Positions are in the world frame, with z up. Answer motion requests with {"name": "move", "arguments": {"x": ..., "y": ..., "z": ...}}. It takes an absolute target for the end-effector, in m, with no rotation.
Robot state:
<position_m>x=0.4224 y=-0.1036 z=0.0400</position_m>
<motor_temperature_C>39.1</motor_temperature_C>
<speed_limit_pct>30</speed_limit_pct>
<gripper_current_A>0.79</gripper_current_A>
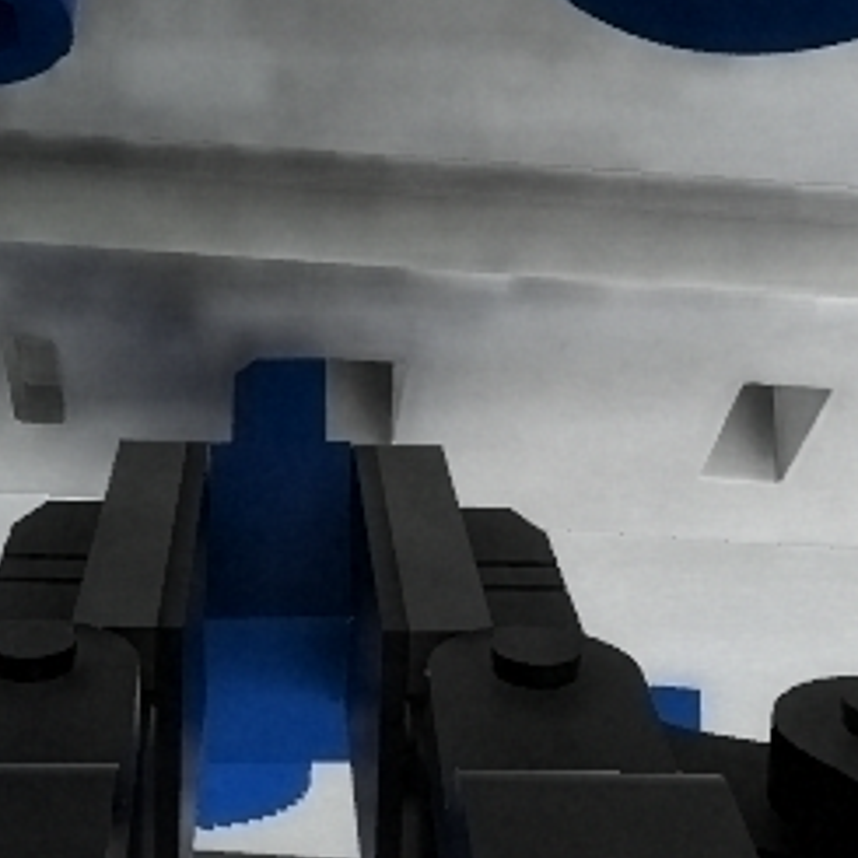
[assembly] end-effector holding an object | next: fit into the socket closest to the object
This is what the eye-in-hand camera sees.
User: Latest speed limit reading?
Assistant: 30%
